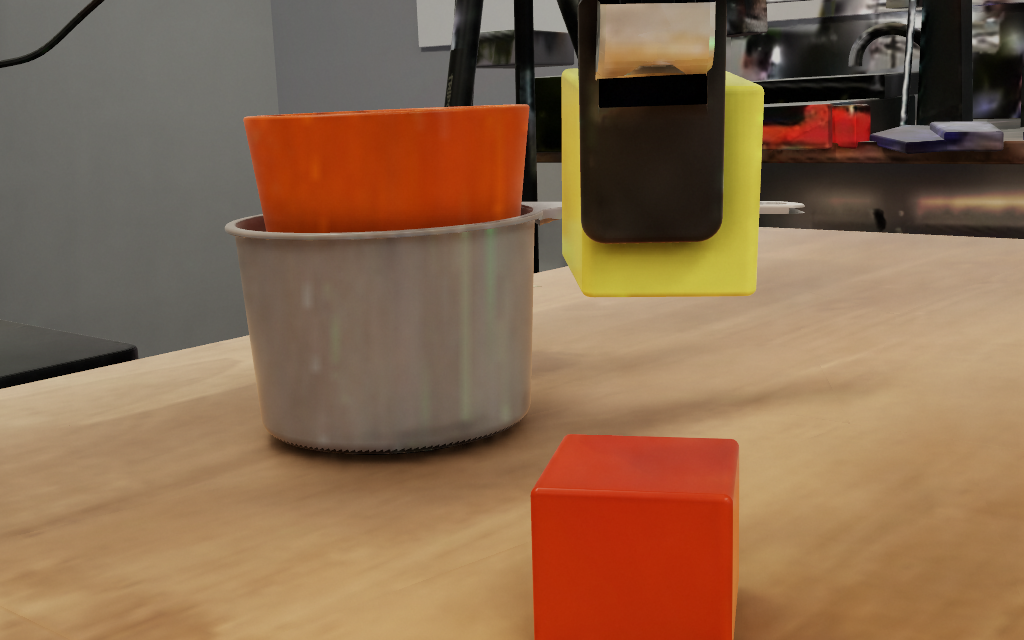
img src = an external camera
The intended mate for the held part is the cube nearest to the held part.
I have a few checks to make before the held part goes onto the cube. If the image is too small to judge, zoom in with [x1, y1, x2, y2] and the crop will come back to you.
[380, 160, 840, 620]
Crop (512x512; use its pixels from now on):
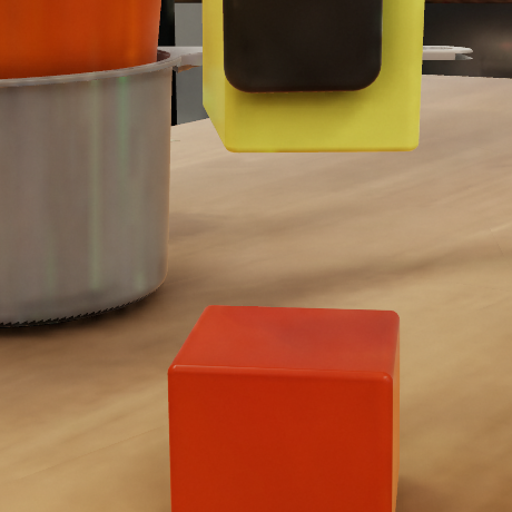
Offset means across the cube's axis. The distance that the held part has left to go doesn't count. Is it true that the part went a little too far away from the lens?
Yes
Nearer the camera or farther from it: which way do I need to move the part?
Nearer the camera.
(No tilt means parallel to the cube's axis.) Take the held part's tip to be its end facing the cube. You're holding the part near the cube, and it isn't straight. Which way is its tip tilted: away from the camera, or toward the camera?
away
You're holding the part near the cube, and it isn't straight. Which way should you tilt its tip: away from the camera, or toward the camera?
toward
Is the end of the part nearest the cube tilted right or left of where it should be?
left
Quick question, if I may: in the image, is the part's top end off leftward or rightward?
It is off 2° rightward.
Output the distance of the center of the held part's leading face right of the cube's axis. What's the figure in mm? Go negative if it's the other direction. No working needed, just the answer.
2.9
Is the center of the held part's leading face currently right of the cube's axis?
yes
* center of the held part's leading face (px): (303, 130)
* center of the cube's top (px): (289, 334)
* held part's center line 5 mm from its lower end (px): (304, 98)
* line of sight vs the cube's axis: 73 deg
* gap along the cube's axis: 30.8 mm
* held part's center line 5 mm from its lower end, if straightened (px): (303, 98)
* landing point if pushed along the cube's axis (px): (307, 320)
